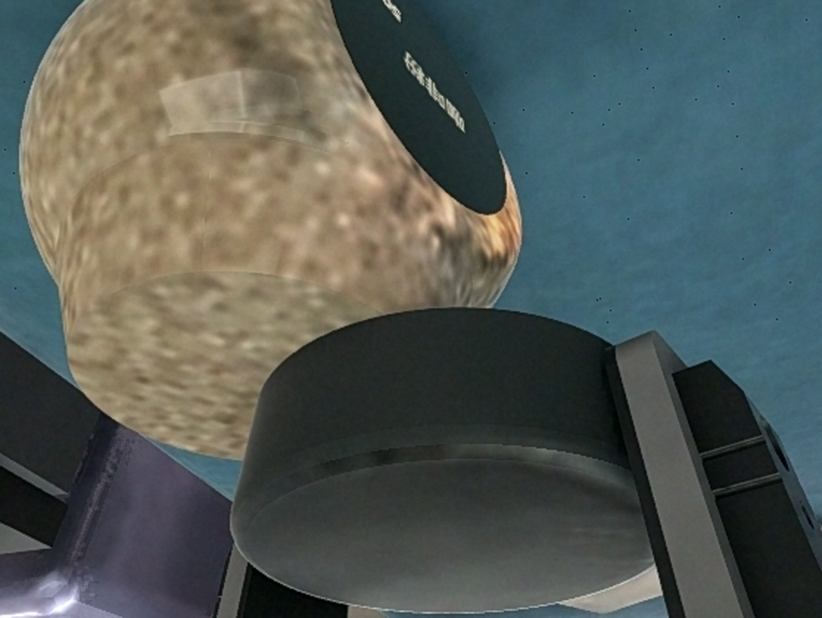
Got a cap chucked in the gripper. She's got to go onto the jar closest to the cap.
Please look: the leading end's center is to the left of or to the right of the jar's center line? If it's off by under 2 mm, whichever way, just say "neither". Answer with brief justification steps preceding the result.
Leading end at (454, 429), jar at (258, 386)
Gap along the axis ≈ 2.2 mm
Pushed straight on, it lands at (453, 417)
Its miss has a component of 196.9 px right
Scale that way ≈ 6.12 px/mm
Offset = 196.9 / 6.12 = 32.2 mm
Answer: right

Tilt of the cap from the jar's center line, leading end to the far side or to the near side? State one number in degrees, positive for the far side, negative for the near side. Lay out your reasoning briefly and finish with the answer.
If it were straight, the cap would be seen about 63° from end-on
It's seen about 62° from end-on
Its tail end leans 63 - 62 = 1° to the near side, so its leading end points to the far side
Answer: 1

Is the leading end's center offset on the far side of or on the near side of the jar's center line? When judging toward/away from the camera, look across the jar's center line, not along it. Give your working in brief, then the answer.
Leading end at (454, 429), jar at (258, 386)
Gap along the axis ≈ 2.2 mm
Pushed straight on, it lands at (453, 417)
Its miss has a component of 25.2 px to the far side
Scale that way ≈ 3.11 px/mm
Offset = 25.2 / 3.11 = 8.1 mm
Answer: far side

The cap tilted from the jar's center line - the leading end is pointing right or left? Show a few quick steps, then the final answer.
Leading end at (454, 429)
10 mm back along its center line: (456, 488)
If it were straight, that would be at (458, 489)
The difference has a component of 2.0 px left
At about 6.27 px/mm, that's 2.0 / 6.27 = 0.3 mm
Its tail end leans asin(0.3 / 10) = 2° that way, so its leading end points right
Answer: right
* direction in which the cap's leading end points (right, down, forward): [-0.01, -0.68, 0.73]
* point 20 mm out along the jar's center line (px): (230, 521)
